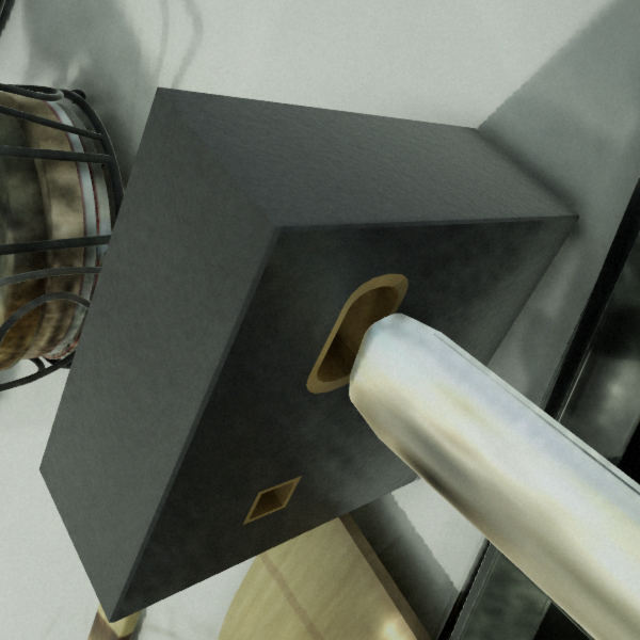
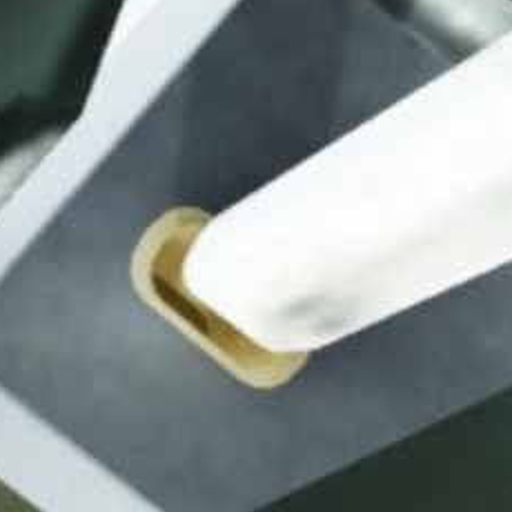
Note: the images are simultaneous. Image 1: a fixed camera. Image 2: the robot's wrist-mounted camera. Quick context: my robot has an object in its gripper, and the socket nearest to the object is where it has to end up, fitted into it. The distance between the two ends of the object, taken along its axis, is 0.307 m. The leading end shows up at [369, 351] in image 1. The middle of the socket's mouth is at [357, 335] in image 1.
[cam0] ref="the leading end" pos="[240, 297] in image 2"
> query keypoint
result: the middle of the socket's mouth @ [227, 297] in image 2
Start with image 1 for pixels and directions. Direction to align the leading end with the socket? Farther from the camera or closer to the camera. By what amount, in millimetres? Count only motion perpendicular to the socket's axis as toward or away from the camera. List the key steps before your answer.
Image 1: leading end at [369, 351], socket at [357, 335]
Image 2: leading end at [240, 297], socket at [227, 297]
Let g be the gap along the axis, d the offset away from image 1's camera, and s the offset to the right in image 1
s ≈ -0.2 mm
In image 1 it looks 3.1 mm out along the axis: 0.87 g + 0.49 d = 3.1
In image 2 it looks 1.6 mm out along the axis: 0.42 g + 0.91 d - 0.04 s = 1.6
Solving: g = 3.5 mm, d = 0.1 mm
Final answer: Closer, 0.1 mm
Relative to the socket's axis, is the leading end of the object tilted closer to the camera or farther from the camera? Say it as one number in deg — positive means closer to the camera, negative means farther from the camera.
-3
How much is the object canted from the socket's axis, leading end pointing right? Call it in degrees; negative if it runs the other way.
-9
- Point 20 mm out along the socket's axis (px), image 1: [432, 424]
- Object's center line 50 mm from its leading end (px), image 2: [419, 199]
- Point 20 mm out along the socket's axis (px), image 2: [304, 286]
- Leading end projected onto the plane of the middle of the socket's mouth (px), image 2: [227, 299]
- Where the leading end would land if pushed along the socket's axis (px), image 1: [356, 336]
